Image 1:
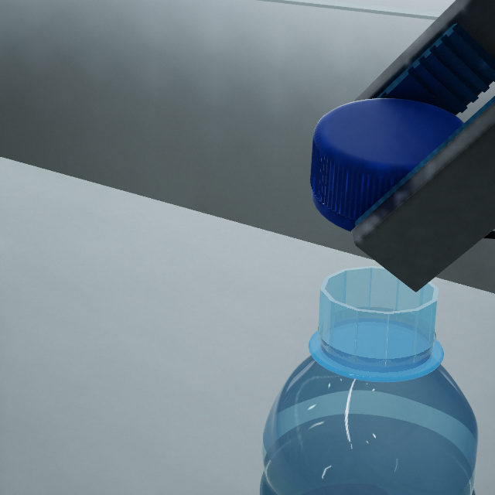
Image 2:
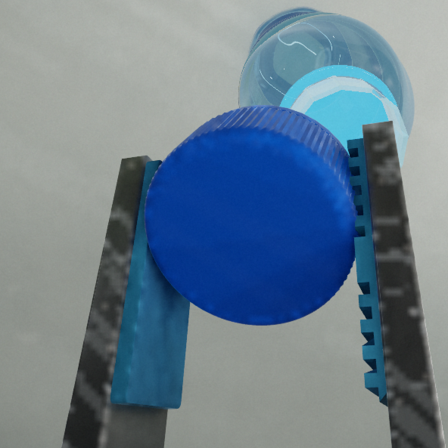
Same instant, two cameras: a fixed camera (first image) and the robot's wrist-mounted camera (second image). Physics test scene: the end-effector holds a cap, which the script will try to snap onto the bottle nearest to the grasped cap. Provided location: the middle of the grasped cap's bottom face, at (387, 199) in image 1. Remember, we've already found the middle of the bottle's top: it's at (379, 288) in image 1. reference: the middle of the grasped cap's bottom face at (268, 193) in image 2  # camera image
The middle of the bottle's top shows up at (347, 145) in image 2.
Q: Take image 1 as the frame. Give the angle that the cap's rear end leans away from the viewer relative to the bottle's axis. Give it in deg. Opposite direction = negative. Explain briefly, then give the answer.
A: If it were straight, the cap would be seen about 72° from end-on
It's seen about 59° from end-on
Its rear end leans 72 - 59 = 13° toward the viewer, so its leading end points away from the viewer
=> -13

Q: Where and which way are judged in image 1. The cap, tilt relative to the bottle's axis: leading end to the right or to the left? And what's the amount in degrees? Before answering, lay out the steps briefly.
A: Leading end at (387, 199)
20 mm back along its center line: (393, 132)
If it were straight, that would be at (392, 125)
The difference has a component of 1.8 px to the right
At about 3.92 px/mm, that's 1.8 / 3.92 = 0.5 mm
Its rear end leans asin(0.5 / 20) = 1° that way, so its leading end points to the left
=> Left, 1°

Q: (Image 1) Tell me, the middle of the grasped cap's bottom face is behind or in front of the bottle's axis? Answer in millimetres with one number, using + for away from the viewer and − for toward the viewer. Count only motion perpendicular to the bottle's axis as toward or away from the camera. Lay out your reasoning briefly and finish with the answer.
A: Image 1: leading end at (387, 199), bottle at (379, 288)
Image 2: leading end at (268, 193), bottle at (347, 145)
Let g be the gap along the axis, d the offset away from image 1's camera, and s the offset to the right in image 1
s ≈ 0.8 mm
In image 1 it looks 24.0 mm out along the axis: 0.92 g + 0.4 d = 24.0
In image 2 it looks -20.5 mm across the axis (right is positive): 0.85 d - 0.53 s = -20.5
Solving: g = 36.4 mm, d = -23.6 mm
=> -23.6
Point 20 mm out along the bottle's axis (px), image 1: (383, 226)
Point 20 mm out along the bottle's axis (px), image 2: (360, 167)
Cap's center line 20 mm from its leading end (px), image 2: (246, 235)
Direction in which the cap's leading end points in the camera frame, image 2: [0.16, -0.31, 0.94]
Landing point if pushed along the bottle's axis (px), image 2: (267, 146)
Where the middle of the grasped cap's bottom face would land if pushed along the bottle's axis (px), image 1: (380, 322)
